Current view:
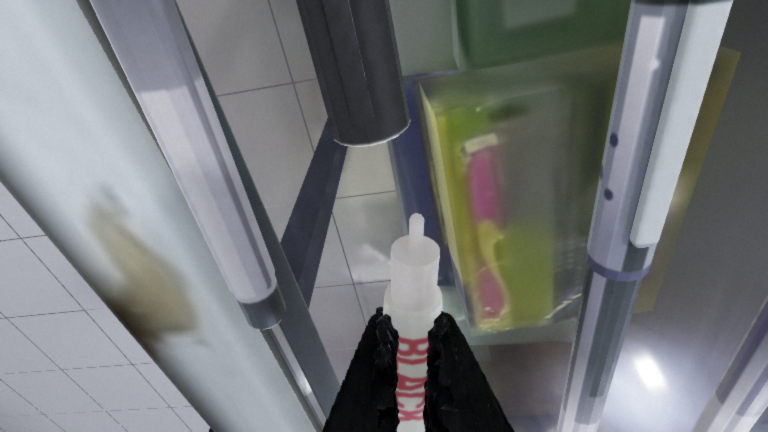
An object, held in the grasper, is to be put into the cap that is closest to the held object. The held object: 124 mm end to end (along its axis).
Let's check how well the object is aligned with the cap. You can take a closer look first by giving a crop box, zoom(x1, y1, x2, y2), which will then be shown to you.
zoom(250, 50, 580, 380)
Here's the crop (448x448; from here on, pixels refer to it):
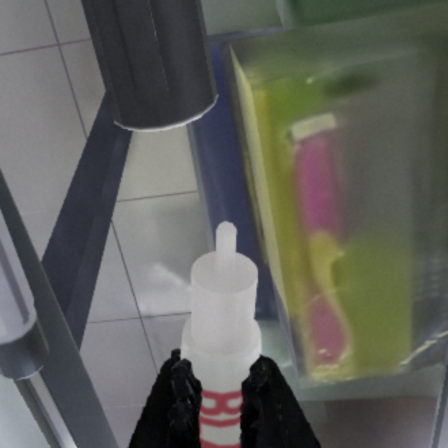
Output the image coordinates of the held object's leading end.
(226,223)
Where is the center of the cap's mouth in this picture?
(165,107)
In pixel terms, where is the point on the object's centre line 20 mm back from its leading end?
(221,353)
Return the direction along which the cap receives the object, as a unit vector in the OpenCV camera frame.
[-0.19, -0.80, -0.58]
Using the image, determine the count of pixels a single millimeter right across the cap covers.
10.3
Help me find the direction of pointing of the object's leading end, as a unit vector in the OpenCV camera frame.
[-0.01, -0.81, -0.58]
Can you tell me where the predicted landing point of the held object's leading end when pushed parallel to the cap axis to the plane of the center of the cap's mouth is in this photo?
(207,114)
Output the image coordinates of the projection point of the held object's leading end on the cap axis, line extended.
(189,212)
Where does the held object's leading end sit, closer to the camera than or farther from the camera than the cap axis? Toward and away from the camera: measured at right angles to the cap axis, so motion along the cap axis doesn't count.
closer
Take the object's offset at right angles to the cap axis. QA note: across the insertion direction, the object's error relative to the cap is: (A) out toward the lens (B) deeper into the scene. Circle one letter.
A
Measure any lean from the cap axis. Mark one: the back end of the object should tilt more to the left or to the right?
right
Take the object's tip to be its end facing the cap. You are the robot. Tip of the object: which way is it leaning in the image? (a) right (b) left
a
